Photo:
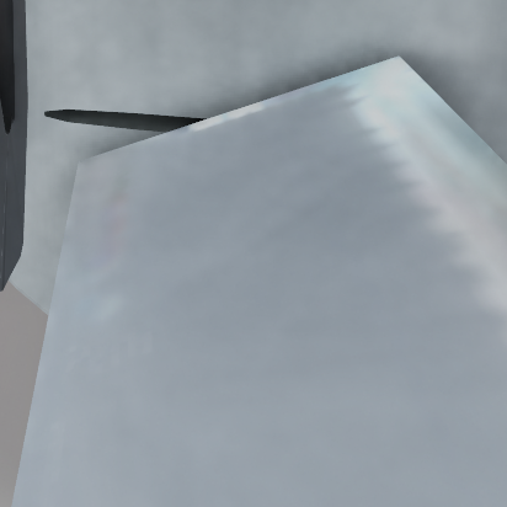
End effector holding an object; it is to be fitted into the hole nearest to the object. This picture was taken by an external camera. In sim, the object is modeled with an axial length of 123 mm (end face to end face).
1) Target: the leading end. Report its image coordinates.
[224, 115]

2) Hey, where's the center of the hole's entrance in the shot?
[203, 127]

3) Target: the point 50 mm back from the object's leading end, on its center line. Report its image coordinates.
[268, 295]

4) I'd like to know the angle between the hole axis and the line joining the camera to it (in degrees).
21 degrees

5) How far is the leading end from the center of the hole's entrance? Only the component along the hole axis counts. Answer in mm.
3.1 mm

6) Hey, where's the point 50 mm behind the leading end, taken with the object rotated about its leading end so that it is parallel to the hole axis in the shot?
[263, 296]

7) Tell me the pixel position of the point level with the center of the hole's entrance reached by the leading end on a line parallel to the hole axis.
[223, 108]

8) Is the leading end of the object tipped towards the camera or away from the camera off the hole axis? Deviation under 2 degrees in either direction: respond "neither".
neither

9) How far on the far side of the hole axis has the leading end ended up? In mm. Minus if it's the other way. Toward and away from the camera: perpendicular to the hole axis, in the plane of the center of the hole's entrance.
-3.1

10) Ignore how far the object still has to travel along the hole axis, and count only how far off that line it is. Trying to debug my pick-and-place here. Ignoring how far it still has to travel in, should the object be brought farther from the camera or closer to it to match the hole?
Farther

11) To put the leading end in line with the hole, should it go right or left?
left

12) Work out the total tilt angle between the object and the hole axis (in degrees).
1 degree
